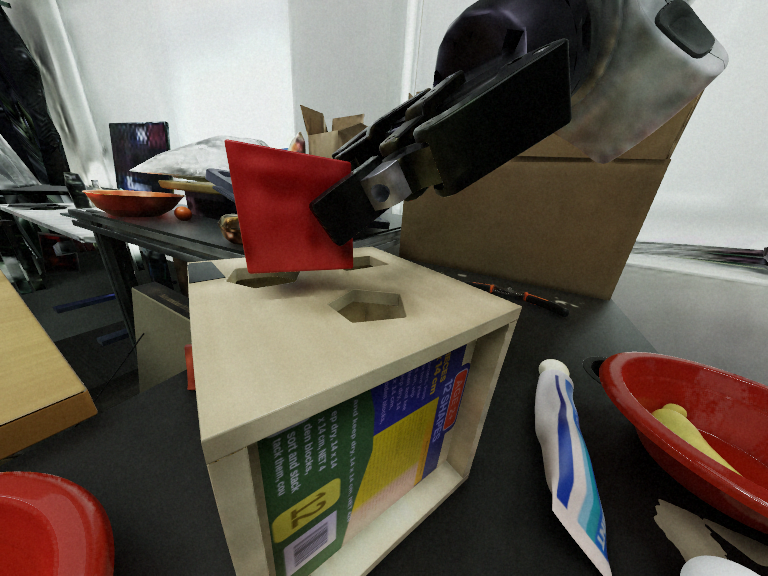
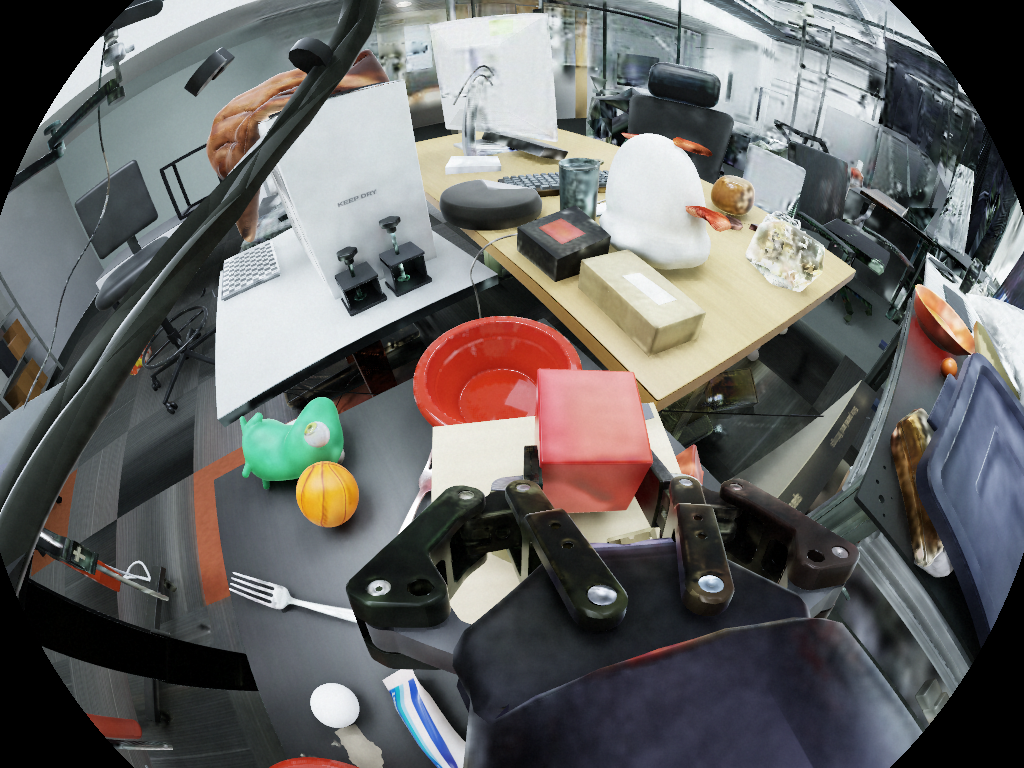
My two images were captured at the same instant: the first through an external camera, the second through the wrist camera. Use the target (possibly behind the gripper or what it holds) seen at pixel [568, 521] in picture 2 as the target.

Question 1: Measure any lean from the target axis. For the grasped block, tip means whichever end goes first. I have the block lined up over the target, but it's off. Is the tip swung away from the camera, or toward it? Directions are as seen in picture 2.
Away from the camera.
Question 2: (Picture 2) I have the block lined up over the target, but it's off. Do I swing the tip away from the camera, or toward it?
Toward the camera.
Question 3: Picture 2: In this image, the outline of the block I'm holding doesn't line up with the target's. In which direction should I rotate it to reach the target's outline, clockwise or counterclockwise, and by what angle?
Counterclockwise, 7°.
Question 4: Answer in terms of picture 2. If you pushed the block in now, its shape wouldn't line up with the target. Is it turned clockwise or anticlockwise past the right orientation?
It's turned clockwise past it.
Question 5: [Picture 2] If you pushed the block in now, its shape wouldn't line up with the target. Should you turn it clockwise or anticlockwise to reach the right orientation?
Turn it anticlockwise.
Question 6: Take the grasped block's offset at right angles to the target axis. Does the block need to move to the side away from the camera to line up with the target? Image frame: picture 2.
No
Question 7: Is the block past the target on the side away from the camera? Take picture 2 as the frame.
Yes
